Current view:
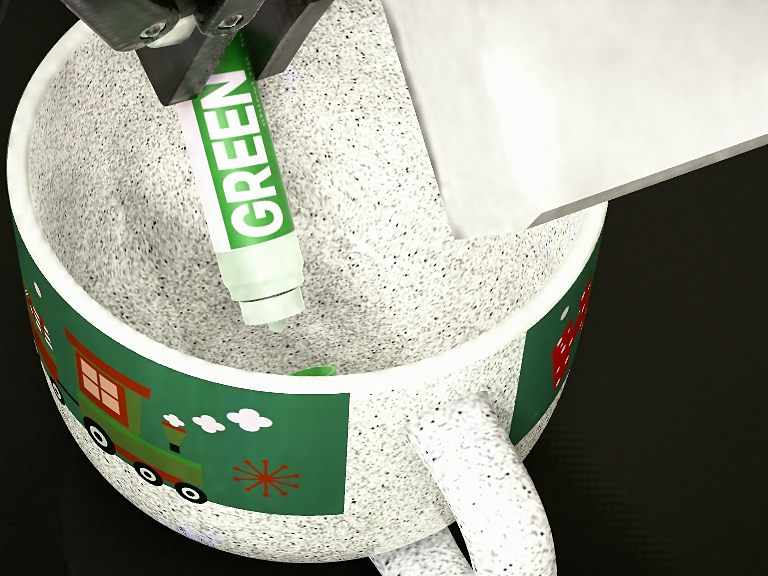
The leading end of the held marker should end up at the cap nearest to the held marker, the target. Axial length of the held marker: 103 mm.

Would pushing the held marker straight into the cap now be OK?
Not yet. Tilt the held marker's tail end 3° to the left, pivoting on its leading end. Shift the held marker 1 mm to the right and 1 mm further from the camera. Then push it straight in.

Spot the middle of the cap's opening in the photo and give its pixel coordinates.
(301, 378)

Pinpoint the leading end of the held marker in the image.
(279, 332)

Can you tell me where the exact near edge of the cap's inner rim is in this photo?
(303, 385)

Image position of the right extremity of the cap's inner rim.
(332, 368)

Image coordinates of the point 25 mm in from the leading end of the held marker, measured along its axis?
(250, 220)

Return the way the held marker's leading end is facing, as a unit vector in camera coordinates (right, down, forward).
[0.24, 0.95, 0.17]

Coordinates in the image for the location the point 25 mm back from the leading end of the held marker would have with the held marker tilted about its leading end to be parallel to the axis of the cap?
(244, 222)

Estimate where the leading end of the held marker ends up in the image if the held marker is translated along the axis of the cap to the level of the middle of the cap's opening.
(295, 381)
